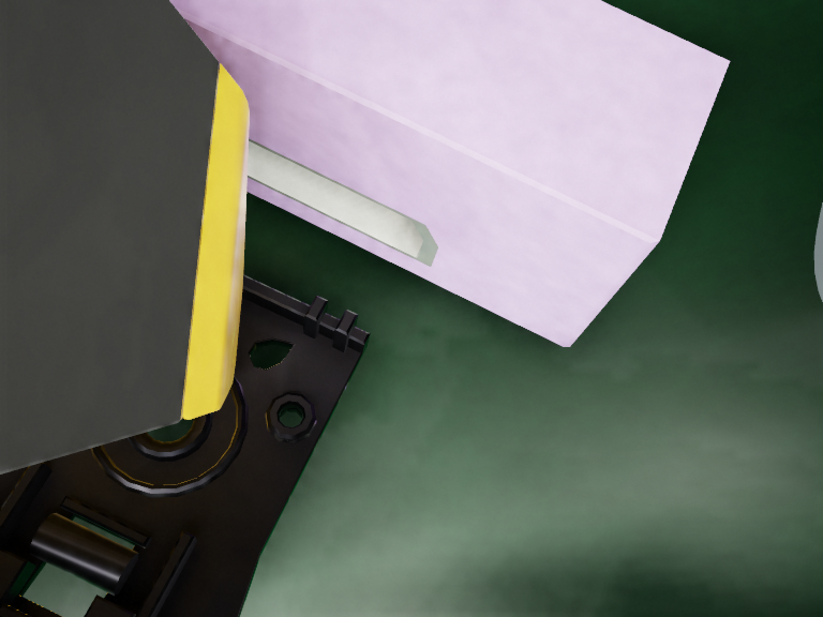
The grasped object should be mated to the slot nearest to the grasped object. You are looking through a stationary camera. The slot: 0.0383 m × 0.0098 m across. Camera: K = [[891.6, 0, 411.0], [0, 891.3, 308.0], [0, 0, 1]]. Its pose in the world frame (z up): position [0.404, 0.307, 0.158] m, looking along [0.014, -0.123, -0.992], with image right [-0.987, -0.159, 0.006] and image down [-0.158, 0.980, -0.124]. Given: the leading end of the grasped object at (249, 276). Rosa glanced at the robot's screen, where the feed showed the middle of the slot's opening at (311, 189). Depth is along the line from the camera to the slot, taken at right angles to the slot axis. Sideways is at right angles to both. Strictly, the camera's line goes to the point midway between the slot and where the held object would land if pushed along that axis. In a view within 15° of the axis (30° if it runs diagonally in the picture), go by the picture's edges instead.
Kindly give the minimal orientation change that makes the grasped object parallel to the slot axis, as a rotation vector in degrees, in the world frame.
[0, 0, -1]

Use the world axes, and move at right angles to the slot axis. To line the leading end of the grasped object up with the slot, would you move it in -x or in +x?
+x

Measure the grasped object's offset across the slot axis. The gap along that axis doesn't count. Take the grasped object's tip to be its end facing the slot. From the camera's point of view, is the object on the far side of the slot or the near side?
The near side

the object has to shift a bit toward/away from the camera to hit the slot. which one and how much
away, 7 mm

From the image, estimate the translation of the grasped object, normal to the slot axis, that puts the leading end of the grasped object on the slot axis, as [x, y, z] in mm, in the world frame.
[1.6, 1.9, -6.5]

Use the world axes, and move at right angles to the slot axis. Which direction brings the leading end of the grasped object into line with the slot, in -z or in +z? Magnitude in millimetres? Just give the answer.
7 mm -z

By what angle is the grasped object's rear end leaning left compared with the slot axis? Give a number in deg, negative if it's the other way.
-1

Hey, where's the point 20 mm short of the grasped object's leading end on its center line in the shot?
(175, 400)

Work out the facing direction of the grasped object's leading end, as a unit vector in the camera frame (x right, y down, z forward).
[0.40, -0.81, 0.43]

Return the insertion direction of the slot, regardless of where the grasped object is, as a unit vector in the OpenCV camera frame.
[0.42, -0.80, 0.43]

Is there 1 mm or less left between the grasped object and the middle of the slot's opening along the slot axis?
No

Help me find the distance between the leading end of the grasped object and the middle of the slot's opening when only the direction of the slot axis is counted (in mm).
21

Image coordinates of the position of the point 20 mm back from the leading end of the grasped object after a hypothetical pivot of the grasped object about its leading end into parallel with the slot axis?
(172, 399)

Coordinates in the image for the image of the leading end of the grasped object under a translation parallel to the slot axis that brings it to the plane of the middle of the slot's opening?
(318, 167)
